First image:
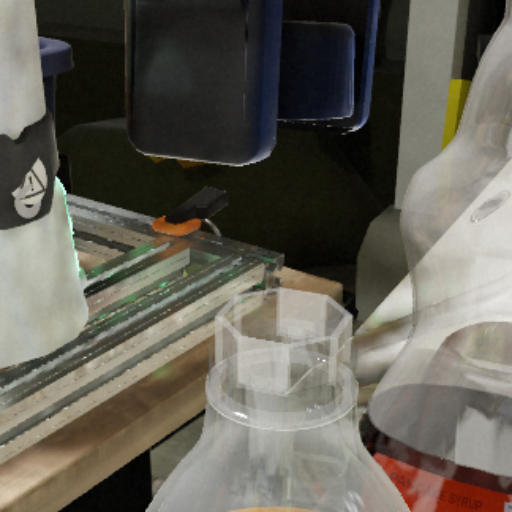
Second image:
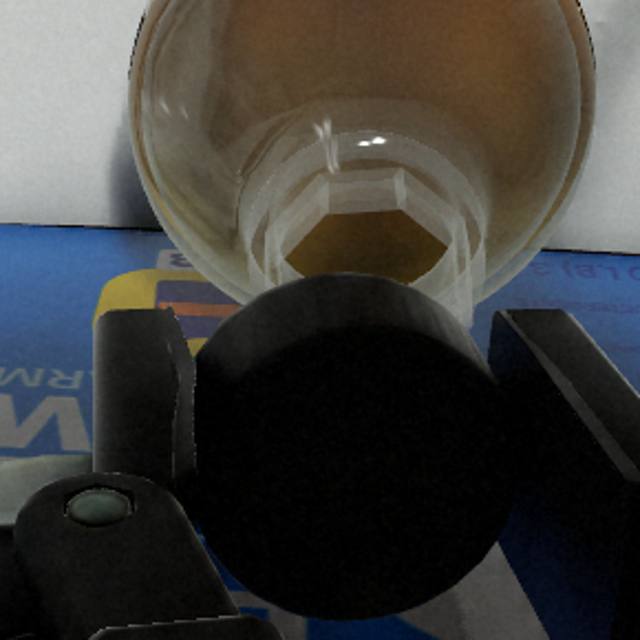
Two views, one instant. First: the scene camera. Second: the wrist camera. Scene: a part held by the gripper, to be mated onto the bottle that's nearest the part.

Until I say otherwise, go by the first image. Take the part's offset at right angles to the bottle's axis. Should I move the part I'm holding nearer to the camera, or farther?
I should move it farther.
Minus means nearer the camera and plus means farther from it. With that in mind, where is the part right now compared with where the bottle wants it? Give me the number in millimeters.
-2.3 mm
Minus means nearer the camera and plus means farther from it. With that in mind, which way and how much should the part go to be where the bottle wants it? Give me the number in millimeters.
+2.3 mm
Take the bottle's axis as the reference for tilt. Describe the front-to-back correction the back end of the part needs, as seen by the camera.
Leaning toward the camera
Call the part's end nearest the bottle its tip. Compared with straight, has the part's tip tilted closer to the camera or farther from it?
Closer to the camera.
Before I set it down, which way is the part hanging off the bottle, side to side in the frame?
Left
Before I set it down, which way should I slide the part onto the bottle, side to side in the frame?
Right
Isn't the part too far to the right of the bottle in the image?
No
